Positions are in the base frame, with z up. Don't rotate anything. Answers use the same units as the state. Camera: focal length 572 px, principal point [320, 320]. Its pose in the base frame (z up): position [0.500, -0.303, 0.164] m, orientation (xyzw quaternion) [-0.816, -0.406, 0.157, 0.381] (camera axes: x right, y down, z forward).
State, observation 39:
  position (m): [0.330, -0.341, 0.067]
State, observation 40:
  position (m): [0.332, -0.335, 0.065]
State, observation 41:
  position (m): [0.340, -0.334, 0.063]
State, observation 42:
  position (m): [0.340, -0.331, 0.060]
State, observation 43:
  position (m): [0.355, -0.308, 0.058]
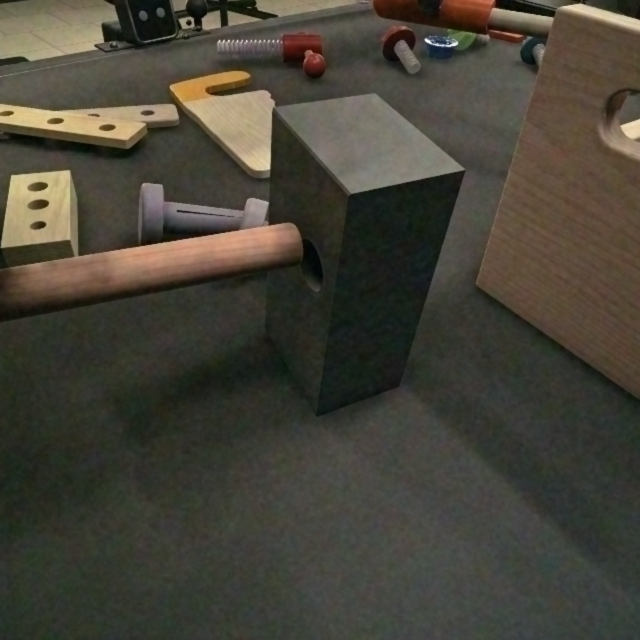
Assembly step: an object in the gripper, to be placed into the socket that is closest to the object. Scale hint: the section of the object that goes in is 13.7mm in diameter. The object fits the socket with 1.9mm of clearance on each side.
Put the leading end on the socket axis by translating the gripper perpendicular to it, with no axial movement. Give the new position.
[0.355, -0.308, 0.048]
